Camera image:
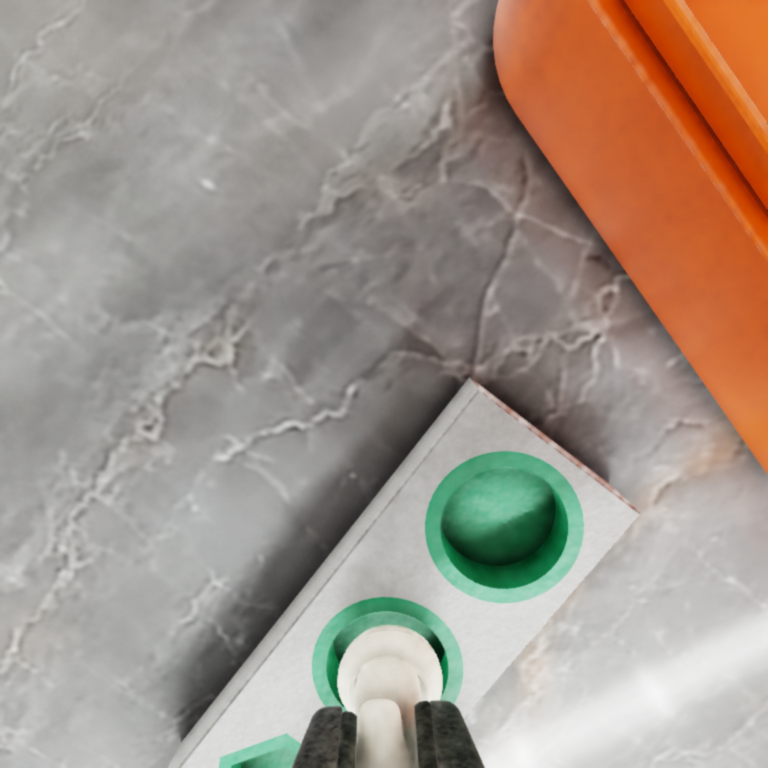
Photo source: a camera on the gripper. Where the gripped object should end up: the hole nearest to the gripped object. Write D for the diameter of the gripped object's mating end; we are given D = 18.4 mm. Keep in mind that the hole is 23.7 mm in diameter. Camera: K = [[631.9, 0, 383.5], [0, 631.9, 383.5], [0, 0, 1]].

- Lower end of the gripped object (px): (390, 667)

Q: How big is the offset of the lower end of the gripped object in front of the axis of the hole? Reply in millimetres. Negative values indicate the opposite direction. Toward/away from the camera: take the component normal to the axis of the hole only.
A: 5.0

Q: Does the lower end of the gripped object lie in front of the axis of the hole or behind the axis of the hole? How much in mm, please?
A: In front, 5.0 mm
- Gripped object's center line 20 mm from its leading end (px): (386, 747)
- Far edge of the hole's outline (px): (383, 725)

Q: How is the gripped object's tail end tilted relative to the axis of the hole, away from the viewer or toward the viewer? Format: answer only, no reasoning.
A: Away

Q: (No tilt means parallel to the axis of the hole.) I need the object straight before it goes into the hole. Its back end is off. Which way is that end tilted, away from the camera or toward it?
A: Away from the camera.
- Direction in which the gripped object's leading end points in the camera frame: [0.04, -0.16, 0.99]
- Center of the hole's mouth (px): (387, 669)
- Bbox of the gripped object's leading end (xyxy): [341, 621, 439, 711]
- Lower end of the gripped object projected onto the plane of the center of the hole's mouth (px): (392, 645)
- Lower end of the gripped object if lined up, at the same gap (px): (385, 692)
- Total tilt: 2.3°
